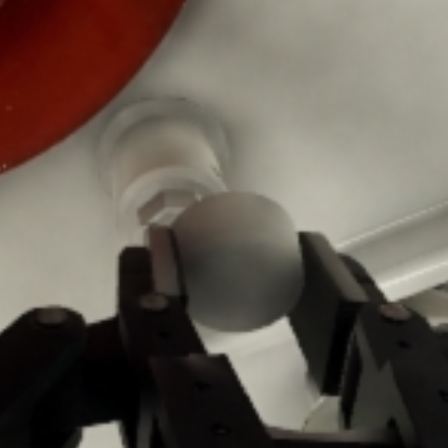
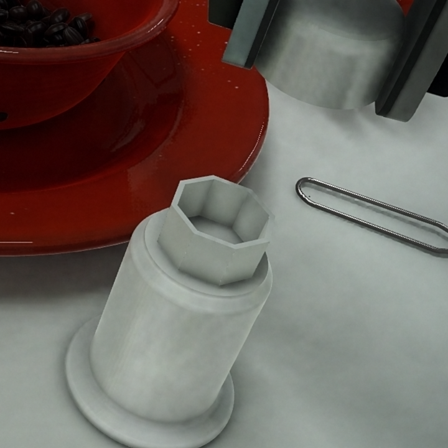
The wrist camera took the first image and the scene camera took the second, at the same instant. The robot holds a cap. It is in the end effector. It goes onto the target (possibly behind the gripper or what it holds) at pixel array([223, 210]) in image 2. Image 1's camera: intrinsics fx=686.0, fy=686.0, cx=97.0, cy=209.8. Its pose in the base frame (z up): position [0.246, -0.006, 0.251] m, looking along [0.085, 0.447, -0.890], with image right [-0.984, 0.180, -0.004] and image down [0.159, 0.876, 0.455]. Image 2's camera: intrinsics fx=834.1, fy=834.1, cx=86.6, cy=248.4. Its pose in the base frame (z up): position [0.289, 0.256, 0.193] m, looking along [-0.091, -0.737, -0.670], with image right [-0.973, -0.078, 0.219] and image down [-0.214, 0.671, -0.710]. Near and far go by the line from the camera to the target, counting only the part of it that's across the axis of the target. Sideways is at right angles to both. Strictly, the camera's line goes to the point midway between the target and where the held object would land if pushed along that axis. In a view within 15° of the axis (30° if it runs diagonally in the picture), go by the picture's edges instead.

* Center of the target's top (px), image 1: (179, 244)
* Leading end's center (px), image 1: (230, 247)
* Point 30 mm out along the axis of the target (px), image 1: (190, 302)
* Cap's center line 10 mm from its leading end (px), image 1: (236, 273)
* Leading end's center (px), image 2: (316, 62)
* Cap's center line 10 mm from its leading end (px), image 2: (333, 25)
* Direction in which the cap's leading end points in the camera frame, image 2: [-0.16, 0.64, 0.75]
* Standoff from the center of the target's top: 34.0 mm
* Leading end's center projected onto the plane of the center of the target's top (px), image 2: (263, 177)
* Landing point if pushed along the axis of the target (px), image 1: (210, 187)
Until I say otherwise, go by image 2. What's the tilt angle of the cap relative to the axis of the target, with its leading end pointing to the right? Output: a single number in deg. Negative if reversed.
1
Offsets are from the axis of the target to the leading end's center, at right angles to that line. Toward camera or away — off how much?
19.8 mm away from the camera.
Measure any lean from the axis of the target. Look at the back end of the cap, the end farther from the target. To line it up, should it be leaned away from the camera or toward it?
Away
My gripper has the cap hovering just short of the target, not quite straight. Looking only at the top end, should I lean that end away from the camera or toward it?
Away from the camera.
